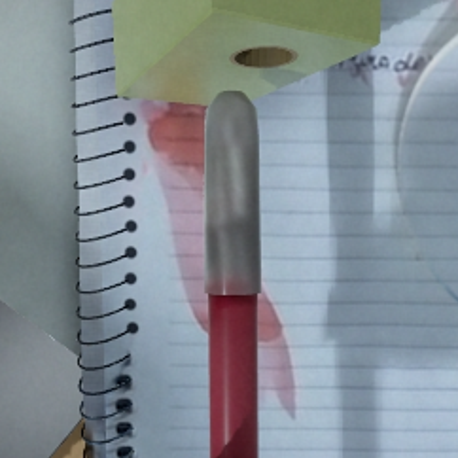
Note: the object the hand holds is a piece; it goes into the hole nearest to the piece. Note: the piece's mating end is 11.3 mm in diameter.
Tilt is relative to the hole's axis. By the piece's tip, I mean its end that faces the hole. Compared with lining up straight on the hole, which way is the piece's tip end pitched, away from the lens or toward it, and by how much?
Away from the lens, 4.8°
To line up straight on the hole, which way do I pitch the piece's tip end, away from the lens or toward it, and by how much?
Toward the lens, 4.8°
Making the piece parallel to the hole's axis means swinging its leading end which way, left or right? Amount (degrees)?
left, 0.2 degrees
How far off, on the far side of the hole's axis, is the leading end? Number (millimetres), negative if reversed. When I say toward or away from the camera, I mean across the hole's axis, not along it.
-3.9
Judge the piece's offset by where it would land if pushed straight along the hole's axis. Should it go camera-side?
No.
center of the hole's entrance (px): [263, 58]
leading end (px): [231, 92]
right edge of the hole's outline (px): [293, 57]
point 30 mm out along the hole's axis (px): [264, 204]
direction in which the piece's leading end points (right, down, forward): [-0.01, -1.00, -0.06]
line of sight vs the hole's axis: 72.7 degrees
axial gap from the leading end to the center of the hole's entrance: 7.6 mm
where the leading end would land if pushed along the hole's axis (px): [230, 52]
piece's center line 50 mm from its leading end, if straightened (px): [235, 333]
